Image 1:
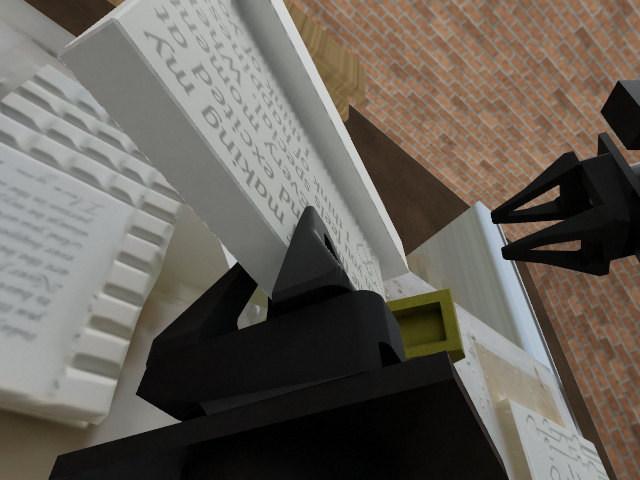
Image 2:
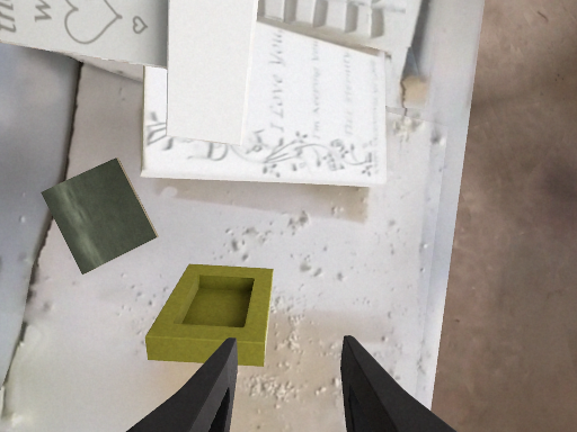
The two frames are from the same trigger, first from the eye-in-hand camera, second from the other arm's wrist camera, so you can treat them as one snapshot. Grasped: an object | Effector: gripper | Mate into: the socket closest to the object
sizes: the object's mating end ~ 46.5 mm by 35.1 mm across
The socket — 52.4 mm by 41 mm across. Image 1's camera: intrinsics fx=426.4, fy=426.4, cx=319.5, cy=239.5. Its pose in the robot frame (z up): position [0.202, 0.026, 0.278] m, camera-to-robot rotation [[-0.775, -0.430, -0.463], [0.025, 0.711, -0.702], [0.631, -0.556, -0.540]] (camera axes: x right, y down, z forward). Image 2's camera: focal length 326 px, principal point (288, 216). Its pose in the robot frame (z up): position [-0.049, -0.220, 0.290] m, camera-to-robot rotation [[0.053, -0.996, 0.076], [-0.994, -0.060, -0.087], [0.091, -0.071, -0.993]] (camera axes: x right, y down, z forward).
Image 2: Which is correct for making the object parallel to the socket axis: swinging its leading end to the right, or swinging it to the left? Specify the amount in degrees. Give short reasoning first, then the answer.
Leading end at (210, 135)
50 mm back along its center line: (217, 31)
If it were straight, that would be at (207, 29)
The difference has a component of 9.8 px to the right
At about 2.14 px/mm, that's 9.8 / 2.14 = 4.6 mm
Its tail end leans asin(4.6 / 50) = 5° that way, so its leading end points to the left
So: Right, 5°
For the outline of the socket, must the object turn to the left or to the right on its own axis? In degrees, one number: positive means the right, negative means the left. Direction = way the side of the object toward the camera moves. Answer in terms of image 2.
-6
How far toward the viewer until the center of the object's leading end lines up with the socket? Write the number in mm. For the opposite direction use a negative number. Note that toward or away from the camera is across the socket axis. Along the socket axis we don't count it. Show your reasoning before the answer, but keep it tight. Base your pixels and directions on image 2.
Image 2: leading end at (210, 135), socket at (218, 298)
Image 1: leading end at (377, 266), socket at (415, 325)
Let g be the gap along the axis, d the offset away from image 2's camera, and s the offset to the right in image 2
s ≈ -2.0 mm
In image 2 it looks 85.1 mm out along the axis: 0.81 g + 0.58 d = 85.1
In image 1 it looks -2.9 mm across the axis (right is positive): -0.99 d + 0.11 s = -2.9
Solving: g = 103.1 mm, d = 2.7 mm
So: 2.7
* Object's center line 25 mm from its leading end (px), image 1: (364, 245)
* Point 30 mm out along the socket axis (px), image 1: (406, 309)
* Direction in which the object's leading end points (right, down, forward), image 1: [0.44, 0.66, 0.60]
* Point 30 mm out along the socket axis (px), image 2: (217, 257)
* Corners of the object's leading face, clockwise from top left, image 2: (165, 136), (185, 126), (244, 134), (241, 146)
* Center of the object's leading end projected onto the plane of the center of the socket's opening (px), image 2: (215, 296)
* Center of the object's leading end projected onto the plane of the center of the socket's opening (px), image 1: (413, 328)
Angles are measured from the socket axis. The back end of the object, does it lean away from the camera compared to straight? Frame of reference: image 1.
Yes
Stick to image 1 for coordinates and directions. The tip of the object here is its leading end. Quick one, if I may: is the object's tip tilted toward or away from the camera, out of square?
Toward
